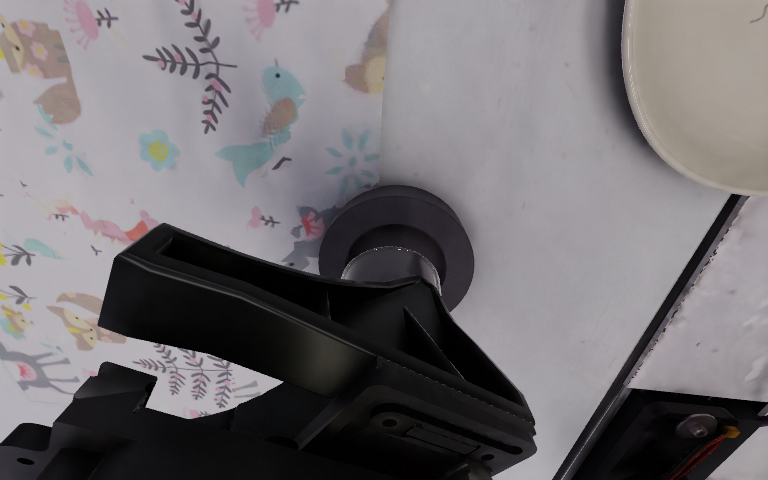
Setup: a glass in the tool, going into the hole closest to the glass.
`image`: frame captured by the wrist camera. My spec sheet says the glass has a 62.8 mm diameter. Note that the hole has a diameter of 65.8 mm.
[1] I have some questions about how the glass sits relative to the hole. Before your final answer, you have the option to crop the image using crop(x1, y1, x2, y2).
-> crop(280, 160, 490, 370)
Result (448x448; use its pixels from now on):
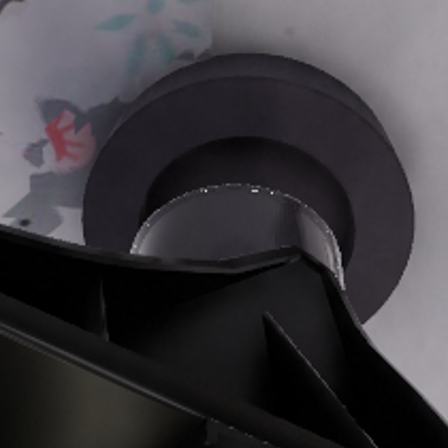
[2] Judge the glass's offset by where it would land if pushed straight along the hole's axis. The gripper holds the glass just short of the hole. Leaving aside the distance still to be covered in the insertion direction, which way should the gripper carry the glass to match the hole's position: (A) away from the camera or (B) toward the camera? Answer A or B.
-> B
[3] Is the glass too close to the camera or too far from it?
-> Too far
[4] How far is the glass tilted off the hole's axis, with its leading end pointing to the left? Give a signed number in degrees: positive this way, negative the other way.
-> 2
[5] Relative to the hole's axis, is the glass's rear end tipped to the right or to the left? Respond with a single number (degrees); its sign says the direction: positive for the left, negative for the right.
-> -2
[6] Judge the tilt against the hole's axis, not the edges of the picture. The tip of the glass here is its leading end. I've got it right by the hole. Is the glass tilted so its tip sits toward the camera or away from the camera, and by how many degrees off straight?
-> Tip toward the camera, 7°
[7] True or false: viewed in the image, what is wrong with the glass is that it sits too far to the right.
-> False
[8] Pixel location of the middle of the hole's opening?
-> [245, 236]
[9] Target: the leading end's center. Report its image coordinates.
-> [234, 269]
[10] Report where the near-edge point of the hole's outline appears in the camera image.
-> [251, 136]
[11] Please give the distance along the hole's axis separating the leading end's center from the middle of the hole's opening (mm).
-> 7.1 mm
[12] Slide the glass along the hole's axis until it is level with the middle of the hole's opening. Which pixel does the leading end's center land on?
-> [235, 256]
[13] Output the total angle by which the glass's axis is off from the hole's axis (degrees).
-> 7 degrees
